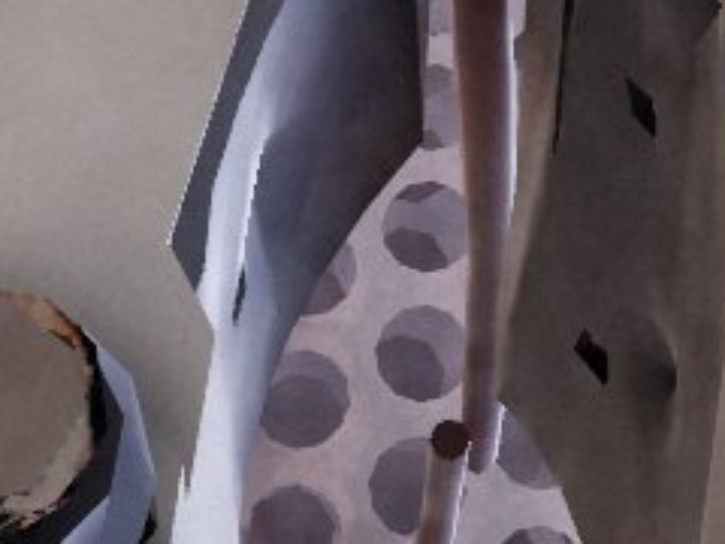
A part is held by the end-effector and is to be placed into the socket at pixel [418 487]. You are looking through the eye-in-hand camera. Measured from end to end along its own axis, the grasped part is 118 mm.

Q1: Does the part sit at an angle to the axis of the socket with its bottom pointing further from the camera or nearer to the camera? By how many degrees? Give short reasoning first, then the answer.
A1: If it were straight, the part would be seen about 17° from end-on
It's seen about 16° from end-on
Its upper end leans 17 - 16 = 1° nearer to the camera, so its bottom points further from the camera
Answer: further, 1 degree
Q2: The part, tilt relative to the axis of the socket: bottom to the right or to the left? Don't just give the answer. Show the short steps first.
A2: Bottom at [478, 455]
50 mm back along its center line: [468, 216]
If it were straight, that would be at [540, 213]
The difference has a component of 69.0 px to the left
At about 16.1 px/mm, that's 69.0 / 16.1 = 4.3 mm
Its upper end leans asin(4.3 / 50) = 5° that way, so its bottom points to the right
Answer: right
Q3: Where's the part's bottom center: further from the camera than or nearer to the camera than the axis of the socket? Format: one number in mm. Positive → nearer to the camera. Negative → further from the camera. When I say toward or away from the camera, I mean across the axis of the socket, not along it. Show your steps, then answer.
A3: Bottom at [478, 455], socket at [418, 487]
Gap along the axis ≈ 14.9 mm
Pushed straight in, it lands at [464, 510]
Its miss has a component of 11.2 px nearer to the camera
Scale that way ≈ 12.81 px/mm
Offset = 11.2 / 12.81 = 0.9 mm
Answer: 0.9
